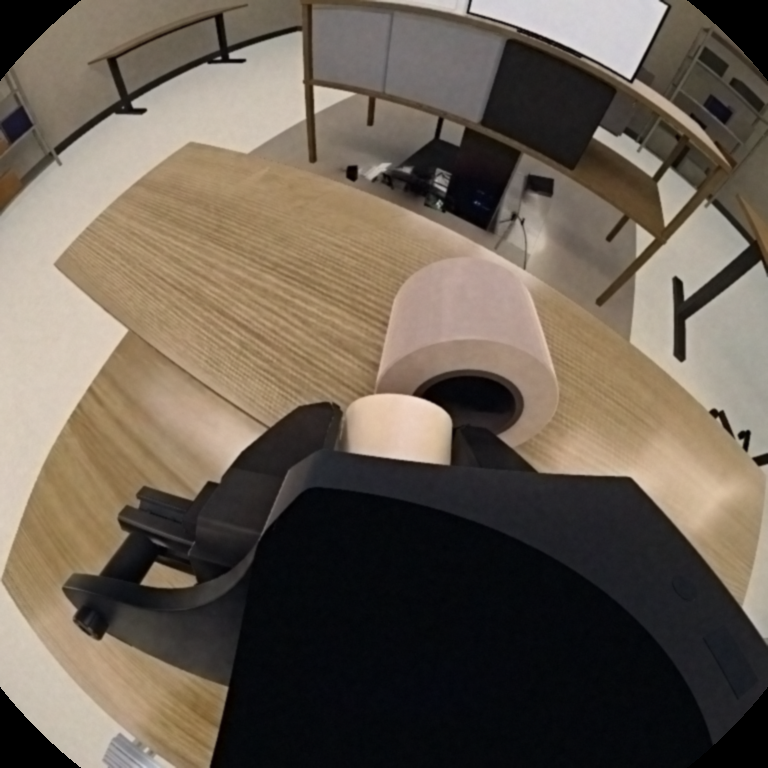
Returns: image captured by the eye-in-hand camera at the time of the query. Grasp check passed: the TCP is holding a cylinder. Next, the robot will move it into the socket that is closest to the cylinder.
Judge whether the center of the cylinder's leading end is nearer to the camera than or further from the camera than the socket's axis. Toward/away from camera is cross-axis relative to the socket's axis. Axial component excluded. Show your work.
Leading end at (398, 420), socket at (466, 409)
Gap along the axis ≈ 10.0 mm
Pushed straight in, it lands at (402, 392)
Its miss has a component of 14.1 px nearer to the camera
Scale that way ≈ 2.13 px/mm
Offset = 14.1 / 2.13 = 6.6 mm
=> Nearer

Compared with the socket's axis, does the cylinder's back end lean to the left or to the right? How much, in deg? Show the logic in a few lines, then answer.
Leading end at (398, 420)
10 mm back along its center line: (394, 454)
If it were straight, that would be at (394, 451)
The difference has a component of 0.2 px to the left
At about 3.86 px/mm, that's 0.2 / 3.86 = 0.1 mm
Its back end leans asin(0.1 / 10) = 1° that way, so its leading end points to the right
=> Left, 1°

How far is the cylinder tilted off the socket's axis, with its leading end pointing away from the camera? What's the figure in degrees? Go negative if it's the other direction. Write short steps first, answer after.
If it were straight, the cylinder would be seen about 55° from end-on
It's seen about 64° from end-on
Its back end leans 64 - 55 = 9° further from the camera, so its leading end points nearer to the camera
=> -9
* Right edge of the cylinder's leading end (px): (452, 423)
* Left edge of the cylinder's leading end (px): (347, 416)
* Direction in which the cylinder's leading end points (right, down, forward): [0.13, -0.84, 0.53]
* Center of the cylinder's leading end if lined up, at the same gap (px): (467, 437)
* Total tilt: 9°
